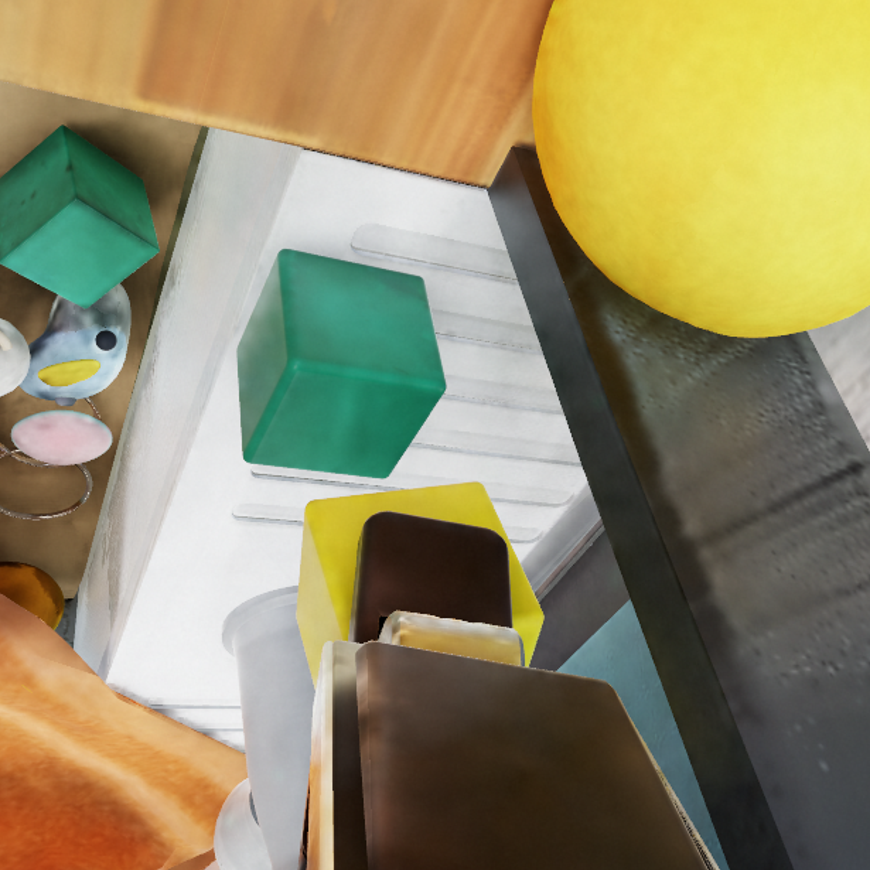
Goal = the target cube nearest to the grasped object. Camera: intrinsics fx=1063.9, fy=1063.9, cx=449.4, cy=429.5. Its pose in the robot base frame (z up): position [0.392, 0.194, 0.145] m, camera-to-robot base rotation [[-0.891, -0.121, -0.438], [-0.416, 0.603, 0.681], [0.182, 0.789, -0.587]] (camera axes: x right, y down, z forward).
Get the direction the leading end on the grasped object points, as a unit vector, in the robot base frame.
[0.05, 0.19, -0.98]
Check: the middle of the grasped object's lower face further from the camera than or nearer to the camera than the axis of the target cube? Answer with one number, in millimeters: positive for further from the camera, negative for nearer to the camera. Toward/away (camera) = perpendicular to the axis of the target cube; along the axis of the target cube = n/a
0
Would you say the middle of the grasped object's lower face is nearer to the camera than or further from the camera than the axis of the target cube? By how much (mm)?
0 mm
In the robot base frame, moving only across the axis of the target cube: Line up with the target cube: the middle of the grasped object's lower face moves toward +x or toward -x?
+x
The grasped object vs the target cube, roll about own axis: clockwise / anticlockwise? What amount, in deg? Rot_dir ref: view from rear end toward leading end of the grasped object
14 degrees anticlockwise
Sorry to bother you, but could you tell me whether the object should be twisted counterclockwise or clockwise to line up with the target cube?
Clockwise
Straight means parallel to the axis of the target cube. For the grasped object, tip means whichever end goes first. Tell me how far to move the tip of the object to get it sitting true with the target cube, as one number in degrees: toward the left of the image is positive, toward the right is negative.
-7°
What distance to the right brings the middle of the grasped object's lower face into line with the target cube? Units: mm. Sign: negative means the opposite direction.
-4
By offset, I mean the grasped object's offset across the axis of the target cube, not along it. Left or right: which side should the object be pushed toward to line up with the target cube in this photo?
left
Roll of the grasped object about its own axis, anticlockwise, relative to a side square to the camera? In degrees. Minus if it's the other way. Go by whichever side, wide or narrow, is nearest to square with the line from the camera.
-19
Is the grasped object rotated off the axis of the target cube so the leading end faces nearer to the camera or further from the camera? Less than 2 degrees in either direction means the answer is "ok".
Further
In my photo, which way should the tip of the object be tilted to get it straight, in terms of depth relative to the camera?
Toward the camera
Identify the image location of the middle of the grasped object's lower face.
[386, 547]
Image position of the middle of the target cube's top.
[344, 429]
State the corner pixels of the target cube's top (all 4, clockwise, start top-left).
[293, 364], [451, 388], [388, 483], [242, 467]
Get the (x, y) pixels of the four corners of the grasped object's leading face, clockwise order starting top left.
[303, 496], [484, 475], [456, 590], [292, 615]
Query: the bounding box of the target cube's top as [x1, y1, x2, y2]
[242, 364, 451, 483]
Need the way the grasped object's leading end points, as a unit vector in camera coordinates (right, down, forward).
[-0.30, -0.67, 0.68]
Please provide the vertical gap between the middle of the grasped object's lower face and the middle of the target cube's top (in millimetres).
26
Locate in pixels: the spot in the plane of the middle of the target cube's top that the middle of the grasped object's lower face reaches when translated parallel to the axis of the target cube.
[365, 426]
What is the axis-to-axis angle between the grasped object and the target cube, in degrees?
11
